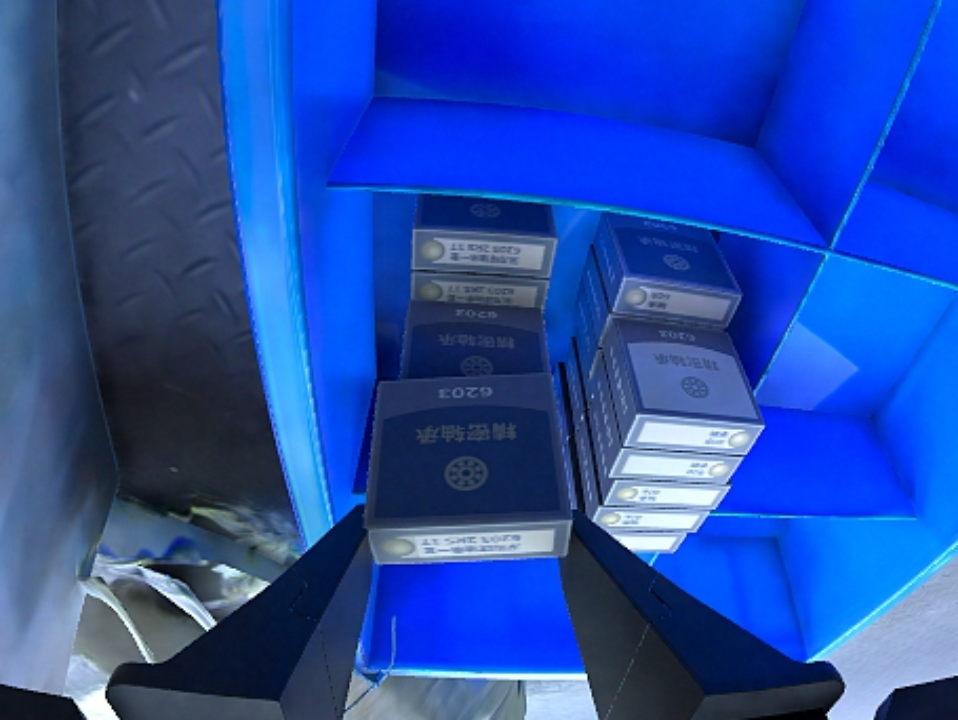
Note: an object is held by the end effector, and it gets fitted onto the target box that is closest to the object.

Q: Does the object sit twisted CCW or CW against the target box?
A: It sits twisted 8° CCW.

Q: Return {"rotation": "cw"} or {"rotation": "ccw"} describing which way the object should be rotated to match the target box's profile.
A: {"rotation": "cw"}

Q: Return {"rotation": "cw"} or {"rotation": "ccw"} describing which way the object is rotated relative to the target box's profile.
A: {"rotation": "ccw"}

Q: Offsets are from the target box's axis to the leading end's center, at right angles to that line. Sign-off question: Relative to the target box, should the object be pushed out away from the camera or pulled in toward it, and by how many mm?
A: Out away from the camera, 2.1 mm

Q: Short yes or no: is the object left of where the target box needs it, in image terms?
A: Yes

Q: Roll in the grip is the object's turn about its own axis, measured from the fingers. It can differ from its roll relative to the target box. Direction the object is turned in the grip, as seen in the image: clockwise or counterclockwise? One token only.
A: counterclockwise

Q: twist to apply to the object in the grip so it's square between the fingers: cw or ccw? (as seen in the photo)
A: cw
